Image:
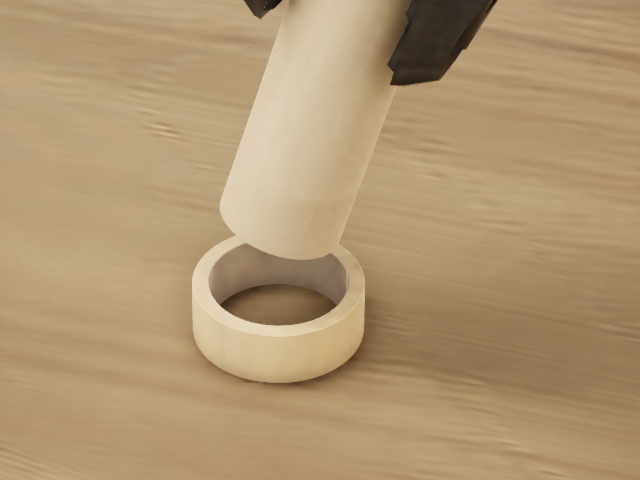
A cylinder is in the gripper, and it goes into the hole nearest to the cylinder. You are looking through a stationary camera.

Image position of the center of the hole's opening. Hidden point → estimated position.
(278, 280)
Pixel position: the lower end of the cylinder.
(279, 222)
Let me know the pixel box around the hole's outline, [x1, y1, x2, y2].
[209, 238, 347, 324]
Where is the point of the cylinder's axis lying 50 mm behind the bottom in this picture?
(344, 41)
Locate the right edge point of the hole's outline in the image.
(348, 280)
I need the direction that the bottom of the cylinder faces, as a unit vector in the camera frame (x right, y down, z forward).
[-0.29, 0.79, 0.53]
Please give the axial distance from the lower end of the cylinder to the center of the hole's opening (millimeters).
17 mm
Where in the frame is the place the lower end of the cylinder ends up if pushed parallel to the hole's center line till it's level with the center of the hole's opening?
(279, 280)
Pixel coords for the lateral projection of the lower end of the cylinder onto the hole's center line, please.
(278, 221)
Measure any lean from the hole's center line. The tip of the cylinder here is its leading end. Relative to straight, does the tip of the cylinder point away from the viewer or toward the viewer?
toward
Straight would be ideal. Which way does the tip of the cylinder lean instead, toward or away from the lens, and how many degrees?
Toward the lens, 3.7°
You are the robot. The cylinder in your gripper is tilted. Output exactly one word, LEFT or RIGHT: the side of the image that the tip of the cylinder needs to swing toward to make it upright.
RIGHT
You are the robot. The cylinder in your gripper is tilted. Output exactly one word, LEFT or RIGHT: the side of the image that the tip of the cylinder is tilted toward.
LEFT
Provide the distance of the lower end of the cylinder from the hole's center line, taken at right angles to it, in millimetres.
0 mm
